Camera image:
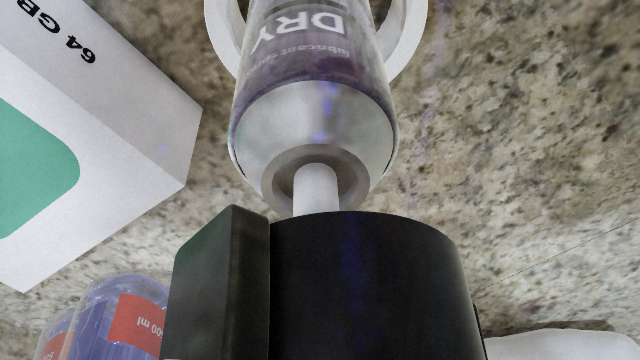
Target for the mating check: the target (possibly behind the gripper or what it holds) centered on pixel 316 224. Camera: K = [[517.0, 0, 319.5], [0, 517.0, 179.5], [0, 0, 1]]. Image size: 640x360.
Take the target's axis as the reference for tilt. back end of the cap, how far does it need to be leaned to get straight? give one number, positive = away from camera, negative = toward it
-10°
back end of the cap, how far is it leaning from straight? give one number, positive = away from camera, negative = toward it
+10°
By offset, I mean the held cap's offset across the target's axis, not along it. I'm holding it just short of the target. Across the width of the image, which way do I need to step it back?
To the left.
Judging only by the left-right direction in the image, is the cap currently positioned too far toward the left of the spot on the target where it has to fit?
No
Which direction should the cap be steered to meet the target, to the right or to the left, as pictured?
It should be steered to the left.
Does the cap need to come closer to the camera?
No.
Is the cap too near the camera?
Yes
